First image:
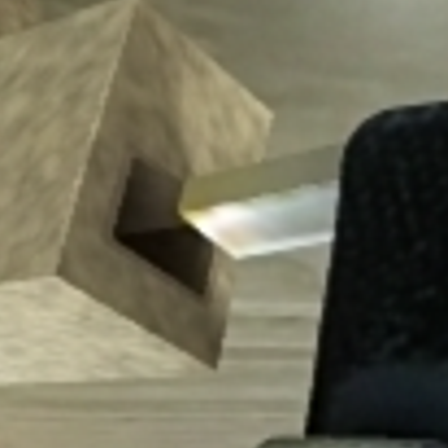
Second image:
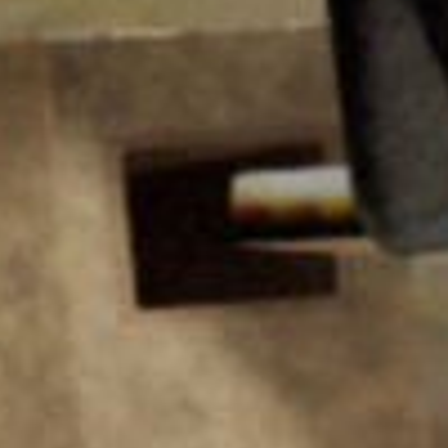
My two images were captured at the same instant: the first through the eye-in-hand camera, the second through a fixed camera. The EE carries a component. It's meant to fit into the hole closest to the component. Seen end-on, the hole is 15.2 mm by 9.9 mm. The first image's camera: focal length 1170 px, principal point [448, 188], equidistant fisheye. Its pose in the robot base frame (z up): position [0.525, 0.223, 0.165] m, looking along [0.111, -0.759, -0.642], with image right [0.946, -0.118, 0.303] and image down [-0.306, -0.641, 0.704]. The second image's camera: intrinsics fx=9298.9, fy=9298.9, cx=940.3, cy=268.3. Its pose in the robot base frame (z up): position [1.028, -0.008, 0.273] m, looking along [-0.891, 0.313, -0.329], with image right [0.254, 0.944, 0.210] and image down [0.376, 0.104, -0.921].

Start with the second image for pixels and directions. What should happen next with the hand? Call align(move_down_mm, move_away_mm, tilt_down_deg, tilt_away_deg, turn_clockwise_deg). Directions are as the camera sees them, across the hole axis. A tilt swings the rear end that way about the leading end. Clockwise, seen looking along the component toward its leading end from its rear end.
align(-0.1, -0.1, -4, 2, -6)

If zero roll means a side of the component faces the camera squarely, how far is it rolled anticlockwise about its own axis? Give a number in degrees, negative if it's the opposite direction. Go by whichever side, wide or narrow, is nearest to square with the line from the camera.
-6

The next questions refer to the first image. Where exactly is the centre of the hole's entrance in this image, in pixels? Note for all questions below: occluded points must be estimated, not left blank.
[169, 228]

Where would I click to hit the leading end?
[207, 220]

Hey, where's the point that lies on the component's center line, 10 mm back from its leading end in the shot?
[284, 204]

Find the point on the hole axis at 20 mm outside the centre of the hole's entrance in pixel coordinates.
[317, 204]

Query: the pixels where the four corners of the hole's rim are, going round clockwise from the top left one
[134, 154], [221, 219], [203, 298], [111, 238]

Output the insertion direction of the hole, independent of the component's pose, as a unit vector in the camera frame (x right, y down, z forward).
[-0.87, 0.13, 0.48]

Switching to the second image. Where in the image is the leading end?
[286, 214]

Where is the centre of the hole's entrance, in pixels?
[230, 223]

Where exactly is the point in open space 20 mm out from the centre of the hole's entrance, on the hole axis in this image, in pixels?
[423, 188]

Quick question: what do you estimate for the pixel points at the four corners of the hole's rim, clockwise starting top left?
[119, 149], [322, 137], [339, 295], [136, 310]

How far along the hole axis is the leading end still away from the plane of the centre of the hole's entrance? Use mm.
5.7 mm

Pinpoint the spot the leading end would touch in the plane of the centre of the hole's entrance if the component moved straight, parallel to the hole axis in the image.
[232, 223]

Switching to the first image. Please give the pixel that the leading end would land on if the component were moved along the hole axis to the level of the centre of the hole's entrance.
[168, 227]
